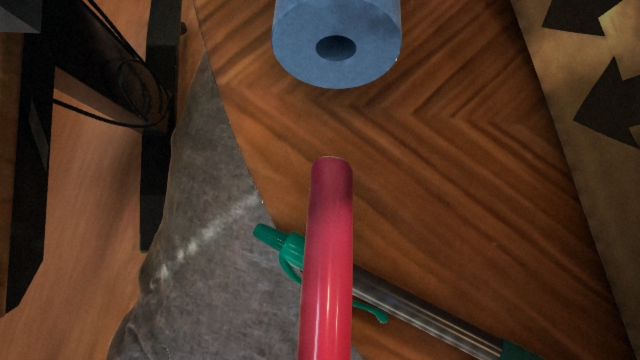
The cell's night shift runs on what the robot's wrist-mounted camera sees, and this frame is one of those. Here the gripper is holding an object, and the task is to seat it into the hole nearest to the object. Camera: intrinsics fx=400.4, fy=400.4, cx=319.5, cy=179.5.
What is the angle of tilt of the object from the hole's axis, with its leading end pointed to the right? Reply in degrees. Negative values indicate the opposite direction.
0
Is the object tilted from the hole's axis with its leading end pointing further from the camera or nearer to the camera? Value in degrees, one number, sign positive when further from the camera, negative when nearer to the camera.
-5
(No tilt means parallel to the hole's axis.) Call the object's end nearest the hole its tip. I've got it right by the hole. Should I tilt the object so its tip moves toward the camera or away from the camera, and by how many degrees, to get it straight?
Tip away from the camera, 5°
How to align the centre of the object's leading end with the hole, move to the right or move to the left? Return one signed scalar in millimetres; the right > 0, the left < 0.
0
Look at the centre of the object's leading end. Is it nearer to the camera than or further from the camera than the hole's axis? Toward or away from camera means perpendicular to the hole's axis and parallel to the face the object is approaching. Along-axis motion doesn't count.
nearer
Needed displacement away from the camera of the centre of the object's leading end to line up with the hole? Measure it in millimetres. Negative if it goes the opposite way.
2
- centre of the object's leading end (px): [332, 158]
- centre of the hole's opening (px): [335, 48]
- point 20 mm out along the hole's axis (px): [333, 110]
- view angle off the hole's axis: 47°
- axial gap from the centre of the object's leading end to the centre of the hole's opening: 35 mm
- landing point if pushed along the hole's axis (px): [336, 42]
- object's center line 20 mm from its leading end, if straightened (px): [328, 243]
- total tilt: 5°
